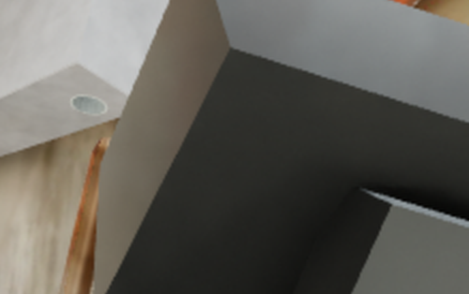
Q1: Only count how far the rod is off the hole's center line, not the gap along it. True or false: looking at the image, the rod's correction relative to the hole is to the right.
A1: False
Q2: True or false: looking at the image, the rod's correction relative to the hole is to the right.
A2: False
